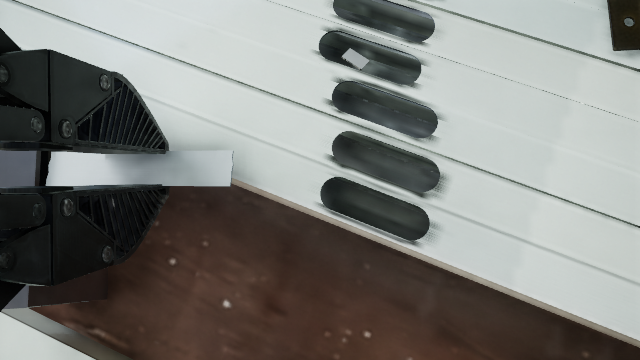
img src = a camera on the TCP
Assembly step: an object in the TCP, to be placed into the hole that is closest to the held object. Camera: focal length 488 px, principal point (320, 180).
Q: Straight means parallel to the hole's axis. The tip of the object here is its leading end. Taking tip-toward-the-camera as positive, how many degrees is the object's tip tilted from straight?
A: -2 degrees

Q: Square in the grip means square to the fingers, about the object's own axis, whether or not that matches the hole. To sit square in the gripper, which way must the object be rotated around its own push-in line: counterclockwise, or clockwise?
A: It must be rotated counterclockwise, by 14 degrees.

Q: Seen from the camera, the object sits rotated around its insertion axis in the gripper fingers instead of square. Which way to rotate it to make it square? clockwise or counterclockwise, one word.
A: counterclockwise

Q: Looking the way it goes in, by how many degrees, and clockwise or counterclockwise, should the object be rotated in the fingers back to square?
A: It should be rotated 14° counterclockwise back to square.

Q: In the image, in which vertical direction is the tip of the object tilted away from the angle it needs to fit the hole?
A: Up

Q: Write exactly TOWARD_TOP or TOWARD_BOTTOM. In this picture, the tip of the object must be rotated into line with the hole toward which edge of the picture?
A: TOWARD_BOTTOM
